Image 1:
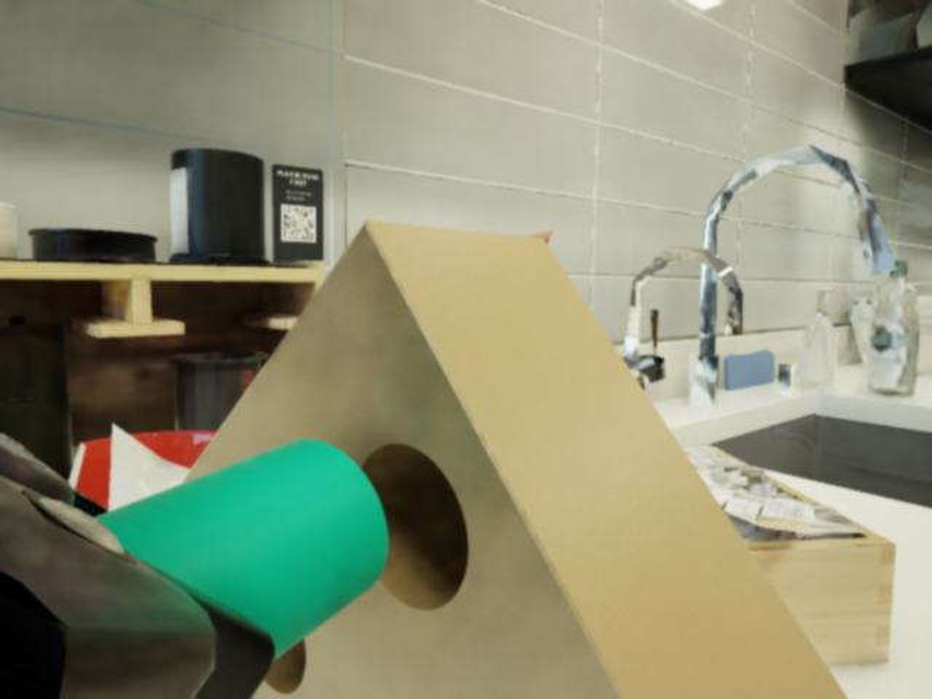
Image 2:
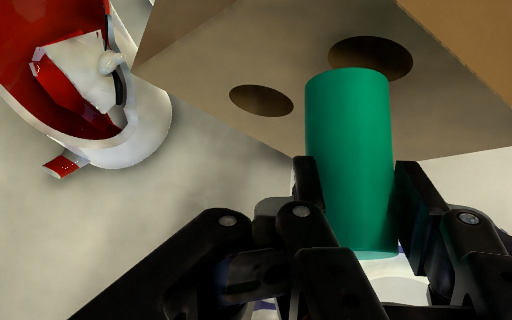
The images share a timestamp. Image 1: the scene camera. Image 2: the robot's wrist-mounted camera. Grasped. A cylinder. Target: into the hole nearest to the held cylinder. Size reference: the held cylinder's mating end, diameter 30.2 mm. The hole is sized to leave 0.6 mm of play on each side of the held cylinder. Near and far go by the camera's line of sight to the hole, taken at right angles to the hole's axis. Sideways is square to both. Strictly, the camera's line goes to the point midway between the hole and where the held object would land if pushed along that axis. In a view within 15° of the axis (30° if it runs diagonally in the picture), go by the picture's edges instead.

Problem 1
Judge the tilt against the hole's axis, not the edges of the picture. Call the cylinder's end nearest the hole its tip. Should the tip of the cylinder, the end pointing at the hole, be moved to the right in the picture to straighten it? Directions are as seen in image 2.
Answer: Yes

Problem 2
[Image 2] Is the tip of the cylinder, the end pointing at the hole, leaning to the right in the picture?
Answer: No

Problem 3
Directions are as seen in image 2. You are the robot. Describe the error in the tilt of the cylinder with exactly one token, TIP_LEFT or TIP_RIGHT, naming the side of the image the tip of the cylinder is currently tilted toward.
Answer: TIP_LEFT

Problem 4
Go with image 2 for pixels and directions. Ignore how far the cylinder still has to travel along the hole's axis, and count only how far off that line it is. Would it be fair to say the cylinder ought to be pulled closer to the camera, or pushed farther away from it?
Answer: pushed

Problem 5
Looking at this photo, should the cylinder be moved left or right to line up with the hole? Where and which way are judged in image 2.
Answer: It should be moved right.

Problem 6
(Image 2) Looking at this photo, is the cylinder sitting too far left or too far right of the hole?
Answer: It's sitting too far left.

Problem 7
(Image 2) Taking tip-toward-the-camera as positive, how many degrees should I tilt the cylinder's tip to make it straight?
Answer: -5 degrees

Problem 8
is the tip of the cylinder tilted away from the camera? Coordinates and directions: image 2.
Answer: no
